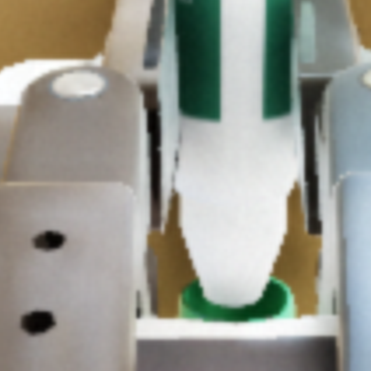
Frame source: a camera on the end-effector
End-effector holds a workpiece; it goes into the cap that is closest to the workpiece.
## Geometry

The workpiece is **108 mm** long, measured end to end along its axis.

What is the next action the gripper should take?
It's lined up and straight, so guide it straight in.
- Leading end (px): [233, 293]
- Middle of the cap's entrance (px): [236, 296]
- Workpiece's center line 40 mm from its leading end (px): [234, 16]
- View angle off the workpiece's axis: 63°
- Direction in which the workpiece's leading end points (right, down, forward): [0.00, 0.95, 0.31]
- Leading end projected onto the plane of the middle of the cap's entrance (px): [233, 295]
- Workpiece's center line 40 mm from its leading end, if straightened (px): [235, 17]
